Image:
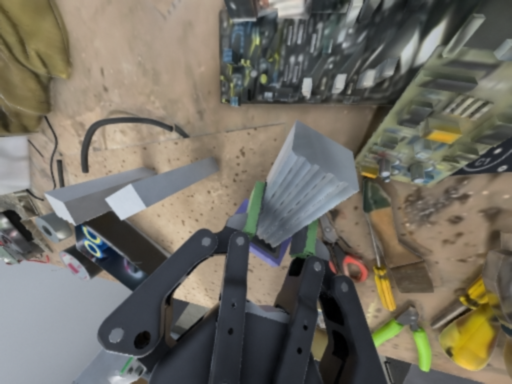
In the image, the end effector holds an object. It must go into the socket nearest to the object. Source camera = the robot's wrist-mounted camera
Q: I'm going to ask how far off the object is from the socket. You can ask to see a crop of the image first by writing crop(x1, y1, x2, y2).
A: crop(200, 130, 350, 280)
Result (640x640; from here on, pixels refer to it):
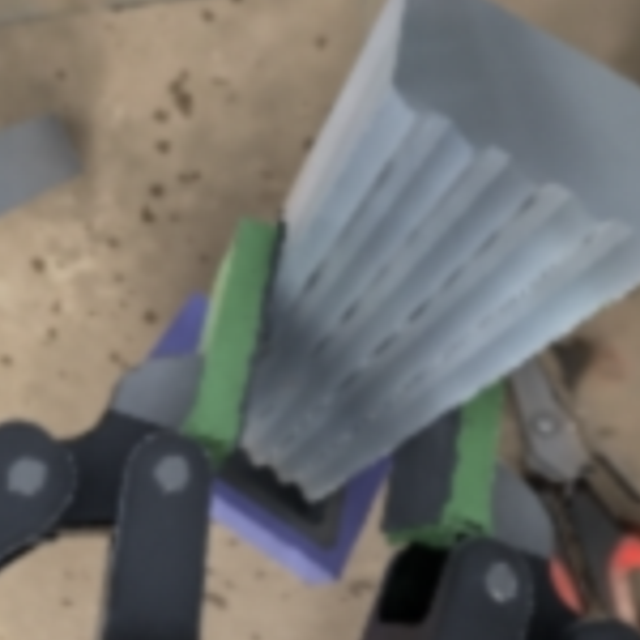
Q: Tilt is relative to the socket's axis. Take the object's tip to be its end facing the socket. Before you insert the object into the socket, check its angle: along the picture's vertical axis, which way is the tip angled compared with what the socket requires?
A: Down
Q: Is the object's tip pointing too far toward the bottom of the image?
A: Yes
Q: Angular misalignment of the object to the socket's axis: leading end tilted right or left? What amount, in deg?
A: Left, 2 degrees
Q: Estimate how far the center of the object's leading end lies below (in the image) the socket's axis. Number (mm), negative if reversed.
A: -3.6
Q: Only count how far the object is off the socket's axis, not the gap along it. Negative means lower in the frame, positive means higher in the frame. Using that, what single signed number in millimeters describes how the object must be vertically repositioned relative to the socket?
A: -3.6 mm
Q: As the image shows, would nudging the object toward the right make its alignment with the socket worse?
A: No
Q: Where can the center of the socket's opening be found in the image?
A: (272, 431)
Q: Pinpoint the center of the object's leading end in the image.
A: (266, 409)
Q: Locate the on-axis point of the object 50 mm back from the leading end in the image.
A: (340, 321)
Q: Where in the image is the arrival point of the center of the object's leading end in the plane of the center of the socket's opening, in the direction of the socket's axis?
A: (259, 417)
